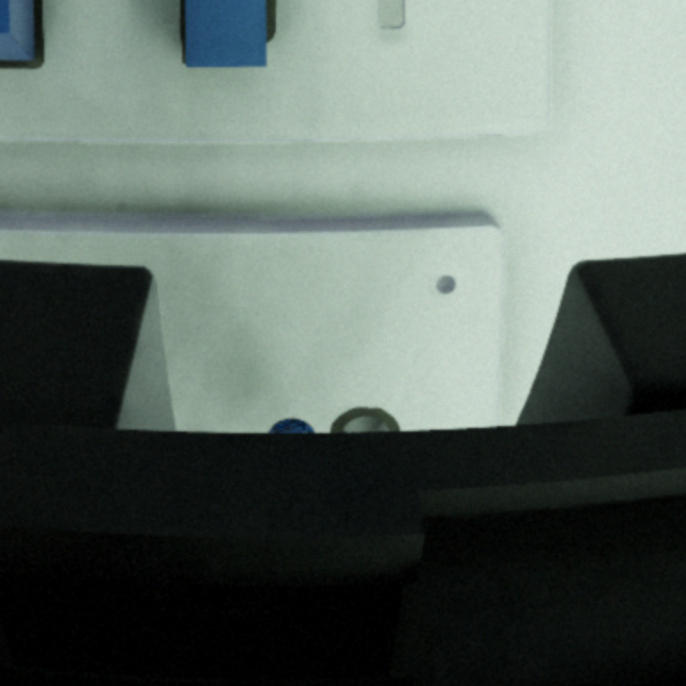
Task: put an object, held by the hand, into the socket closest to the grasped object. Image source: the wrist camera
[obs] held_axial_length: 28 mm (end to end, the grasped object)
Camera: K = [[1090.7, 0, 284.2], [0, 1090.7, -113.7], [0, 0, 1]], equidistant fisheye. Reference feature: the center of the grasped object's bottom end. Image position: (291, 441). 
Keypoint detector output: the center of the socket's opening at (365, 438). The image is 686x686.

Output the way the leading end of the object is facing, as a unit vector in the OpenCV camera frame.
[-0.01, 0.26, 0.97]

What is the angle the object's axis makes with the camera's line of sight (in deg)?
14

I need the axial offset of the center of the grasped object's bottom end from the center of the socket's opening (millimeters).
13.6

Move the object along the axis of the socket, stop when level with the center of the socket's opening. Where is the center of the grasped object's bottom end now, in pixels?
(289, 407)

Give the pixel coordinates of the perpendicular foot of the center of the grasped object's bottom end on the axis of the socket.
(371, 472)

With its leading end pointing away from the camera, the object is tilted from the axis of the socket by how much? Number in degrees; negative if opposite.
+12

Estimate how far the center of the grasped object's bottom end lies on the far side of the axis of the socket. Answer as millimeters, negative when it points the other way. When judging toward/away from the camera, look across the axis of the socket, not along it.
-7.9

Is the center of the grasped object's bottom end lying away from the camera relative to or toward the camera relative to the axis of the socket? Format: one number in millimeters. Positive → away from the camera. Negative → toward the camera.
-7.9
